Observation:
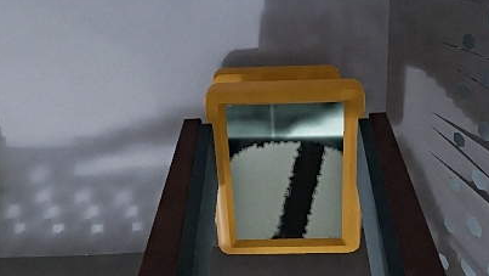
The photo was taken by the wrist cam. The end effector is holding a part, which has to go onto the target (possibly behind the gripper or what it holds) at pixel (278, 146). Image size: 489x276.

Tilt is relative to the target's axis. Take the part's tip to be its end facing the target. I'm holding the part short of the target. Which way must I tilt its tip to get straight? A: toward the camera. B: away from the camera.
B

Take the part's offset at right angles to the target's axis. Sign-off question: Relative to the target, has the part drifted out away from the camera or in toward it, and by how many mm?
In toward the camera, 5 mm

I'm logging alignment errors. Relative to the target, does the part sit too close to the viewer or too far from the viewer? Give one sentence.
It sits too close to the viewer.

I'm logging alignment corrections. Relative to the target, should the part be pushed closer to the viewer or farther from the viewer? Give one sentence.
It should be pushed farther from the viewer.

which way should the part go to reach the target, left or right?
left

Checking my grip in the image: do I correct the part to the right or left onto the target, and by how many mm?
Left, 2 mm
